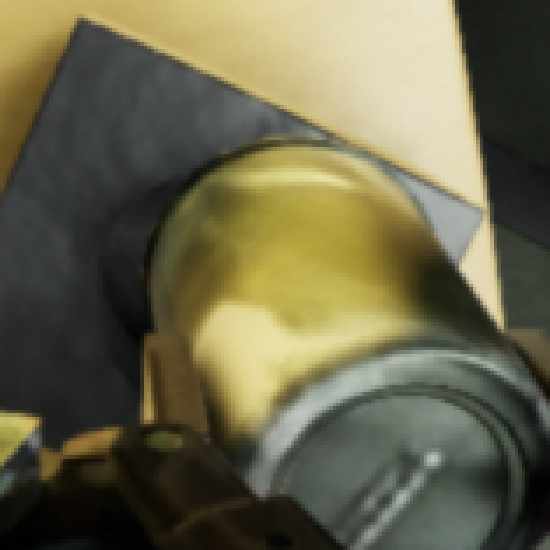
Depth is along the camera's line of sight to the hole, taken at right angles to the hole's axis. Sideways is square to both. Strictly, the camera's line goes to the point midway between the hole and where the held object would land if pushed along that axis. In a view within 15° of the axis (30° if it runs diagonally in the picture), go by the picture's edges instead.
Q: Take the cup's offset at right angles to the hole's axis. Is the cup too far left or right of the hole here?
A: right
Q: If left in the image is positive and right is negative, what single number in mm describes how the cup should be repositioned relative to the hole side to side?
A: +14.2 mm
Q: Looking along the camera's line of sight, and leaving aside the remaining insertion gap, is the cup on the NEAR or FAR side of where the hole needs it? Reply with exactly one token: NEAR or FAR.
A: NEAR
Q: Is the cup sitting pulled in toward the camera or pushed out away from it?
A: Pulled in toward the camera, 5.7 mm.
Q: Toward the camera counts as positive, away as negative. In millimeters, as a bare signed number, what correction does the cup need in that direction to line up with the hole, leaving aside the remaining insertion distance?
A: -5.7
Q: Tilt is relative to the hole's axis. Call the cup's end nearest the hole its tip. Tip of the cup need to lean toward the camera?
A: No
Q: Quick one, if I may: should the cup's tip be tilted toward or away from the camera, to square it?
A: Away
